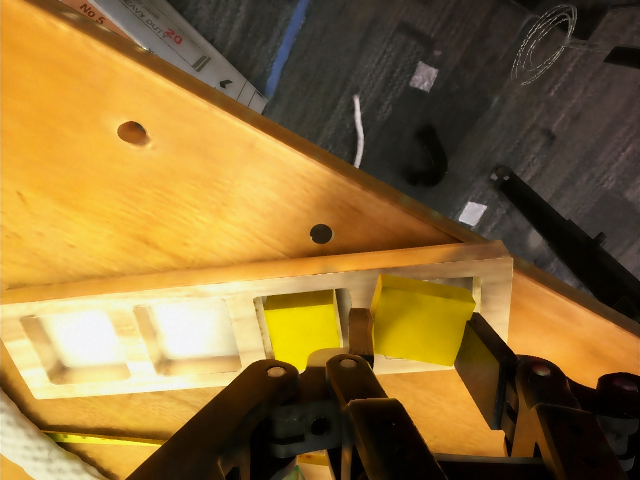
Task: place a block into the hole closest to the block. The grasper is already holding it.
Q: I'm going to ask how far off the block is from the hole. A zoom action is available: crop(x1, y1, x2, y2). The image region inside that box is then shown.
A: crop(270, 140, 570, 440)
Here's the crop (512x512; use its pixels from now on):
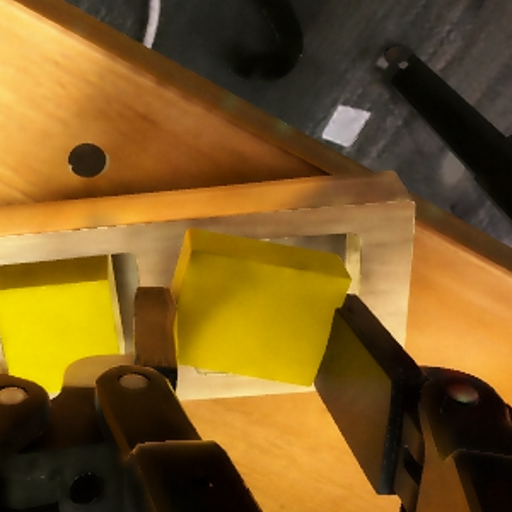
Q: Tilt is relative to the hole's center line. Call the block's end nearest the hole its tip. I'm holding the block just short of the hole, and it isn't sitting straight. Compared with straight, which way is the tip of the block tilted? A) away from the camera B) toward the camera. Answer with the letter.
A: A
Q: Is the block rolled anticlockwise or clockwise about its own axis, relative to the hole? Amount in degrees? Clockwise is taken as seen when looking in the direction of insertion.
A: Clockwise, 17°
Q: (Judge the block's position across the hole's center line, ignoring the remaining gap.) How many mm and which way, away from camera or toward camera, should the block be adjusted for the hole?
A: 18 mm away from the camera.
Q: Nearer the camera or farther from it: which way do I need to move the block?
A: Farther from it.
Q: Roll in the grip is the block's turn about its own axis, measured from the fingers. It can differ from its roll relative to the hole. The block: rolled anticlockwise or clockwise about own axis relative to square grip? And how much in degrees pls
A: Clockwise, 9°
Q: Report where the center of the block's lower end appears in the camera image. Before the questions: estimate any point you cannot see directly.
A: [245, 294]
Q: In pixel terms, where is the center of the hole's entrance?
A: [273, 307]
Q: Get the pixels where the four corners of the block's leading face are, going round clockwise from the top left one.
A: [184, 225], [338, 253], [303, 359], [157, 333]
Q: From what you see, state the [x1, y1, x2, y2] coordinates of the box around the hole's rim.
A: [184, 230, 360, 376]
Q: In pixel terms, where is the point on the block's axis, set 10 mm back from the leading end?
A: [253, 320]
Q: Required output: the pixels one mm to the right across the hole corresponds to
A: 4.3
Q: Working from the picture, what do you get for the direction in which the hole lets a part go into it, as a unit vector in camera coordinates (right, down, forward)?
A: [0.04, -0.45, 0.89]
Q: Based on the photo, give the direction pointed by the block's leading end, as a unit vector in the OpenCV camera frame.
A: [0.03, -0.36, 0.93]
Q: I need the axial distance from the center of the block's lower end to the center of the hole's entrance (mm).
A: 17 mm
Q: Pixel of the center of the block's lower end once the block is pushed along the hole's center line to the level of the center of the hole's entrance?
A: [235, 251]
